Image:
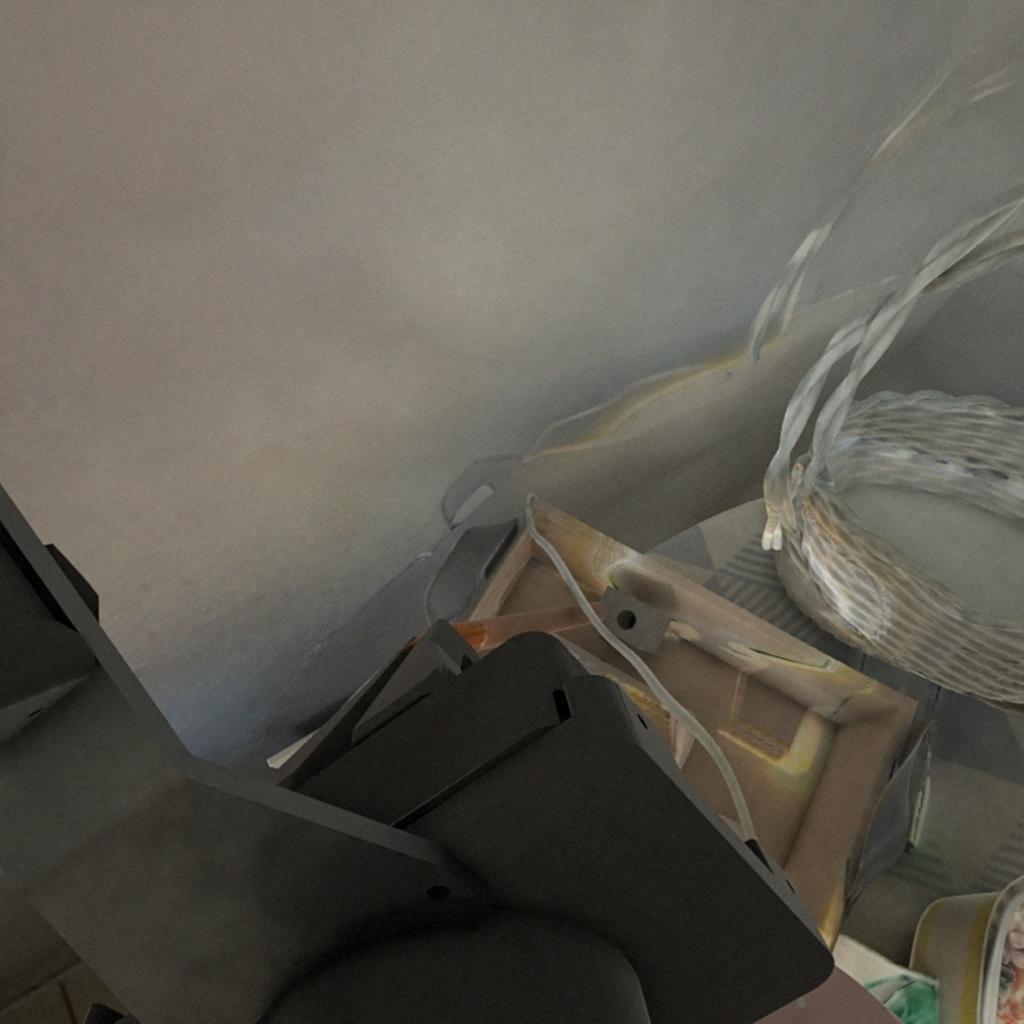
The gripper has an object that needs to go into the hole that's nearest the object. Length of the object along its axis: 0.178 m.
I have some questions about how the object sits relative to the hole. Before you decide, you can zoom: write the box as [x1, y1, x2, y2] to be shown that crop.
[550, 560, 650, 660]
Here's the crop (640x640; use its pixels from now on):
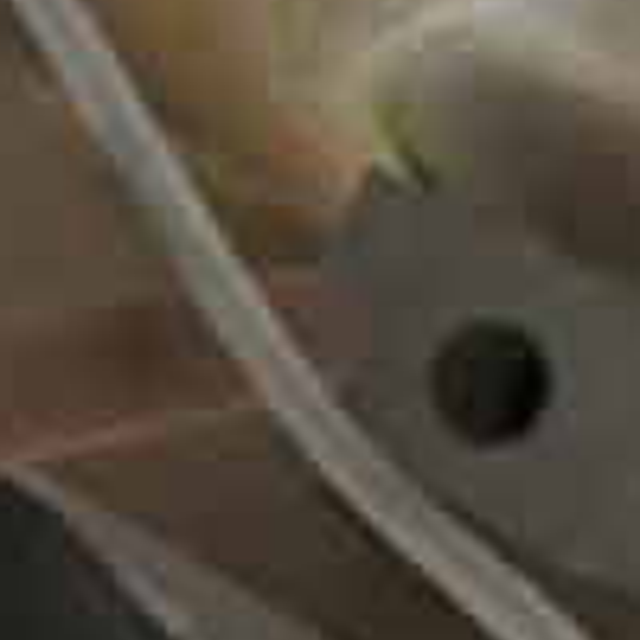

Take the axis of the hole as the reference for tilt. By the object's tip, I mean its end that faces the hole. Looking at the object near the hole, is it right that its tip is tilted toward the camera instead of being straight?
No

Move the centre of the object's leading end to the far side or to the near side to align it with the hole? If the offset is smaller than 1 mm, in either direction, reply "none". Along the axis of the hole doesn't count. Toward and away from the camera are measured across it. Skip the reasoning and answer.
near side

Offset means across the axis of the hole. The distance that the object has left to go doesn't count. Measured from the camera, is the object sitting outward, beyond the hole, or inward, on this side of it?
Outward

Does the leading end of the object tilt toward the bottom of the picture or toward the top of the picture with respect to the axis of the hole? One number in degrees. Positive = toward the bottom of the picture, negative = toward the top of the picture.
-8

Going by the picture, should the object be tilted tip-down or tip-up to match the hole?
tip-down

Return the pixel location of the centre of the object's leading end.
(304, 329)

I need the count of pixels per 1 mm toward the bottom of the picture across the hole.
12.4

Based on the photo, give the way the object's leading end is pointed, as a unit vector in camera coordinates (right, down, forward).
[0.39, 0.07, 0.92]

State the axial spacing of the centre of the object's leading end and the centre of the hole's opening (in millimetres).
30.3

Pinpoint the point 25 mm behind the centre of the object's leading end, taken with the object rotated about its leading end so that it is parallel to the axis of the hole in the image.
(167, 281)

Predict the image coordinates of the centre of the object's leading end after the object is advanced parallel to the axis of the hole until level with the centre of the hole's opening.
(448, 379)
